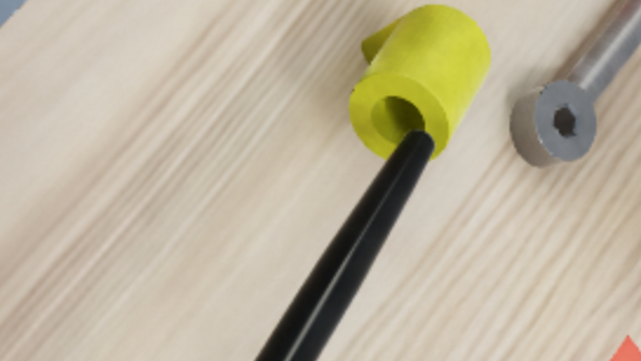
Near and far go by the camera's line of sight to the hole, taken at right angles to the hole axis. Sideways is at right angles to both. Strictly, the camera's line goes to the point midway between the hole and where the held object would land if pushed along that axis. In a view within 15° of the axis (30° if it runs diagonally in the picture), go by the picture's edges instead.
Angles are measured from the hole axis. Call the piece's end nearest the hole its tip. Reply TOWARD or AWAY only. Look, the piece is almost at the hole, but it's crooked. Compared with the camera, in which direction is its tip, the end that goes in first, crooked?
TOWARD

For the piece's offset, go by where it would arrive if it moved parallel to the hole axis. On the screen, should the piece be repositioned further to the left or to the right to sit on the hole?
It should be repositioned further to the left.

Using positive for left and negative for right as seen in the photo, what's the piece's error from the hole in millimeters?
-7.2 mm

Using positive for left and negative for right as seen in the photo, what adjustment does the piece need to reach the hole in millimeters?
+7.2 mm

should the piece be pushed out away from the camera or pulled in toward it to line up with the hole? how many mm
pushed out away from the camera, 4.2 mm
